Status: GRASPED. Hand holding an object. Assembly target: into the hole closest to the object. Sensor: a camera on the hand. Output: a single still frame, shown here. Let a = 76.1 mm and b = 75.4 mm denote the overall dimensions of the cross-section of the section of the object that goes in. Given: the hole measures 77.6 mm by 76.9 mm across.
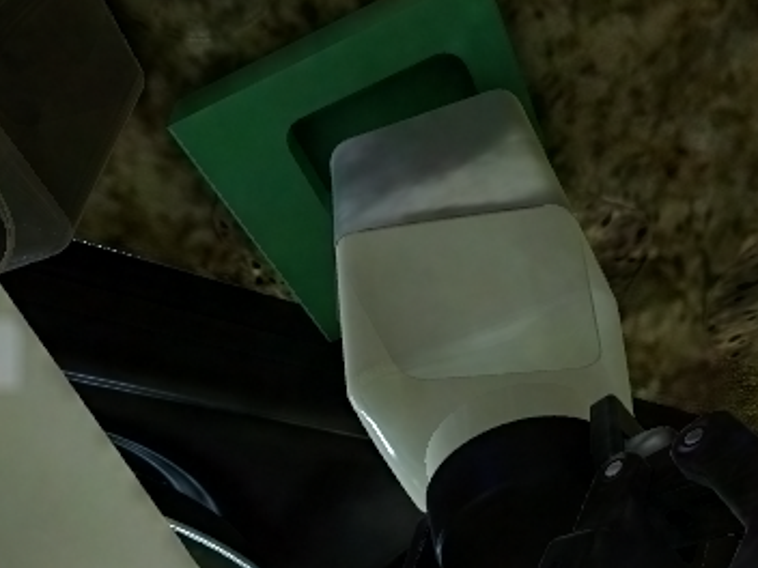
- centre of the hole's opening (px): (409, 174)
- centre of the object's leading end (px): (445, 196)
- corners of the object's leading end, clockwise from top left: (323, 145), (511, 81), (547, 239), (391, 290)
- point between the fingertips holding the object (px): (532, 471)
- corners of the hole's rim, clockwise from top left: (273, 131), (457, 42), (526, 213), (370, 281)
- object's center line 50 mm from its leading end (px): (466, 269)
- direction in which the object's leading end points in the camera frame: [-0.20, -0.73, 0.65]
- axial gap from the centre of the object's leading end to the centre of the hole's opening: 13.7 mm
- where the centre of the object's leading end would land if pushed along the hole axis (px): (441, 180)

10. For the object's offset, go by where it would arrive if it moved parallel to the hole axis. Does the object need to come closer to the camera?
Yes.

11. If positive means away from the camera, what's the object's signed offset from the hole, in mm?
+5.0 mm

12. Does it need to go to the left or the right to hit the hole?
left

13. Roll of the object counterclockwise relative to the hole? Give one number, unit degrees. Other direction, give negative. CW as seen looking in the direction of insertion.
-7

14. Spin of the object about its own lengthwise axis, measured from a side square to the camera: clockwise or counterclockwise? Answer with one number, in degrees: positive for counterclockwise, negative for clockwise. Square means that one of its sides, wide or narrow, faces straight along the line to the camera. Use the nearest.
3

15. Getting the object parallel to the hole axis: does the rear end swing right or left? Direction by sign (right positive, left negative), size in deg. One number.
-2

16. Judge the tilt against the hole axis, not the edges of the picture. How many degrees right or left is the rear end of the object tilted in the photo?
2° right.

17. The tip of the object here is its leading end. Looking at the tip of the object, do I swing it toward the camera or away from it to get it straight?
Away

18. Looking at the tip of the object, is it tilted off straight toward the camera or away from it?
Toward
